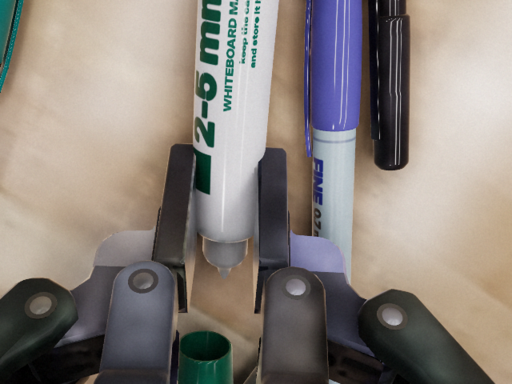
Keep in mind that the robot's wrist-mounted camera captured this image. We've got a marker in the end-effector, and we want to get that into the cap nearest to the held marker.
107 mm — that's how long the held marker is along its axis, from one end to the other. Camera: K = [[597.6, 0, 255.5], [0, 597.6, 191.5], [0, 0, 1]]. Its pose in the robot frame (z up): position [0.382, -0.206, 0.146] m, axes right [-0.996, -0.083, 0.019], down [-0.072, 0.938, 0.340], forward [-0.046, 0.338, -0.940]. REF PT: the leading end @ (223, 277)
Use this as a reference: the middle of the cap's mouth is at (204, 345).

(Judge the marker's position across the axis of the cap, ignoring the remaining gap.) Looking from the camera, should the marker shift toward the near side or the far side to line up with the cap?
Near side

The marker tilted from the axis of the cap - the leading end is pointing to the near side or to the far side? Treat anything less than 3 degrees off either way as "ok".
far side

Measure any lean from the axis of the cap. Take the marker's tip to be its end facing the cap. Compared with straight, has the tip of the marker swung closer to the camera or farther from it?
farther

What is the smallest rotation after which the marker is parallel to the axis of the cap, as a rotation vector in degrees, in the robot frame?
[5, 0, -1]

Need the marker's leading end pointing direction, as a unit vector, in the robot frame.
[-0.01, 1.00, -0.09]

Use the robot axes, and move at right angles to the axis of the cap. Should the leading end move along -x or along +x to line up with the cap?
+x

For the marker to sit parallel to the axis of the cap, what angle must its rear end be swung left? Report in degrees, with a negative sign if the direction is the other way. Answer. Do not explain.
-1

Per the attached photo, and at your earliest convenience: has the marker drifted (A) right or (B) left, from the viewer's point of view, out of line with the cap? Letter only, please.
A

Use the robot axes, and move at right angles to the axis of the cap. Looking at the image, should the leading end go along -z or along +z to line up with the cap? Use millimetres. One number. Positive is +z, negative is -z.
2.9

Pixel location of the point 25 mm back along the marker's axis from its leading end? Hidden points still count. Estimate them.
(228, 195)

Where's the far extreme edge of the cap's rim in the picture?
(205, 331)

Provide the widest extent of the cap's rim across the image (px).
50

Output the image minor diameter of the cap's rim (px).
30

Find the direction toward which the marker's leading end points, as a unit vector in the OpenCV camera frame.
[-0.07, 0.90, 0.42]

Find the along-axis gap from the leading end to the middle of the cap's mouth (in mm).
20.1

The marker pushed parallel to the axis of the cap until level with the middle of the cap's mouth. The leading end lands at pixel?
(219, 340)

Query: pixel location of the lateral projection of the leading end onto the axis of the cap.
(208, 282)
